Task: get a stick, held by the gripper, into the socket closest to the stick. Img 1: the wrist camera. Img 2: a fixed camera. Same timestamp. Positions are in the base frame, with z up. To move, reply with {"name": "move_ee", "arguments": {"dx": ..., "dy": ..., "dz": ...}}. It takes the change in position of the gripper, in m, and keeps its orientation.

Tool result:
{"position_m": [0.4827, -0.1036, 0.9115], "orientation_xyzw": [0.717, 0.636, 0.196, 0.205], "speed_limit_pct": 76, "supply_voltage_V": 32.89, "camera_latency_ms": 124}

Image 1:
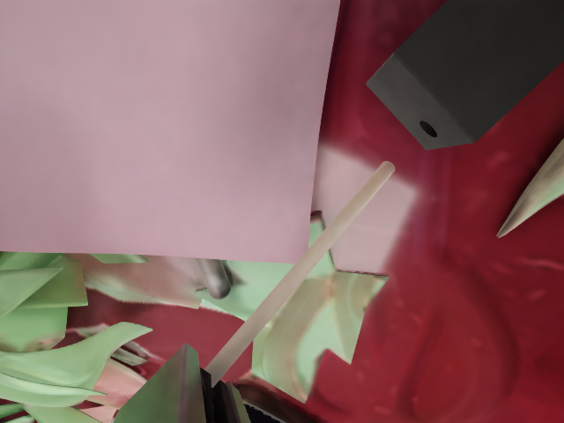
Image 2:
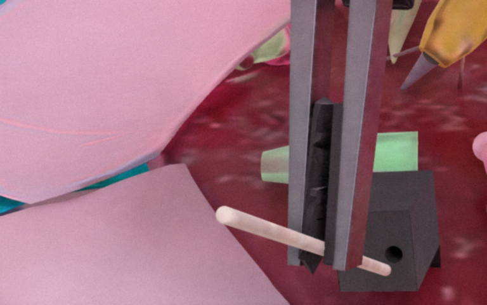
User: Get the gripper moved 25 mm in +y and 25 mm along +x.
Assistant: {"name": "move_ee", "arguments": {"dx": 0.0250, "dy": 0.0250, "dz": 0.0000}}
